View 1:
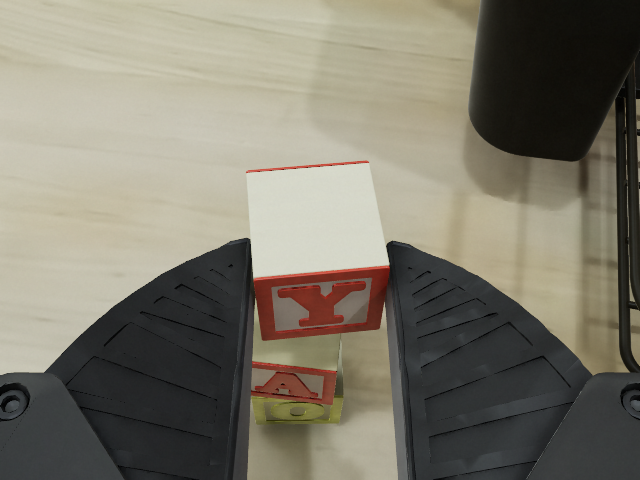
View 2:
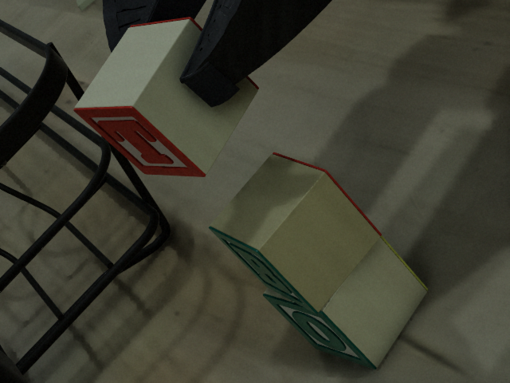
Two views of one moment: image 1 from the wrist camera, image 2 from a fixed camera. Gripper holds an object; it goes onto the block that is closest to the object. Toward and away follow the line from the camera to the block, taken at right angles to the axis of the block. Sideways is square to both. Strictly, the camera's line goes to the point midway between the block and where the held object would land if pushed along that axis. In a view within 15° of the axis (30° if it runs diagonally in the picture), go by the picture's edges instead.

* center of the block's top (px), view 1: [292, 318]
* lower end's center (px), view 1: [314, 282]
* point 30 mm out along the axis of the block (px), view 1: [291, 269]
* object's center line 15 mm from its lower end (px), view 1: [314, 251]
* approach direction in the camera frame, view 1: [-0.03, 0.51, 0.86]
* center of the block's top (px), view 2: [265, 199]
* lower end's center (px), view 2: [201, 132]
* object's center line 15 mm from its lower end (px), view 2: [165, 98]
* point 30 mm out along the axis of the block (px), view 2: [200, 128]
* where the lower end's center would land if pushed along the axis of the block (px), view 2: [256, 192]
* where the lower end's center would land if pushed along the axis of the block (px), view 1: [312, 323]
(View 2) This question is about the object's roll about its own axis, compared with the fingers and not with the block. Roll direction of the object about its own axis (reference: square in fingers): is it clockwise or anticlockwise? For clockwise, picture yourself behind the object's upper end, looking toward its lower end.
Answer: anticlockwise
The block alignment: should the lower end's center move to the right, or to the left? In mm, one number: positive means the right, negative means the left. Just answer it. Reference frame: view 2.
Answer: 0.4
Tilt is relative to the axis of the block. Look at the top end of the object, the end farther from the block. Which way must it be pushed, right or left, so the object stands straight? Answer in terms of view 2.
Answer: Right
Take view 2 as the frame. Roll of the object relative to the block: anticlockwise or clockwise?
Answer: anticlockwise
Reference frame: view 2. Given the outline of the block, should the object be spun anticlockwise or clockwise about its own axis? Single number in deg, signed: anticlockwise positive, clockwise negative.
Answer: -13
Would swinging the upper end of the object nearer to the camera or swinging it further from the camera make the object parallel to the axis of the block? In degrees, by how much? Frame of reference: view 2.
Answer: 2° further
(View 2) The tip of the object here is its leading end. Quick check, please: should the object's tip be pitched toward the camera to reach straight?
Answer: Yes
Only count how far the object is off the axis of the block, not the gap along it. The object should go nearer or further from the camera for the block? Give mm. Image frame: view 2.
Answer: Nearer, 6.2 mm.
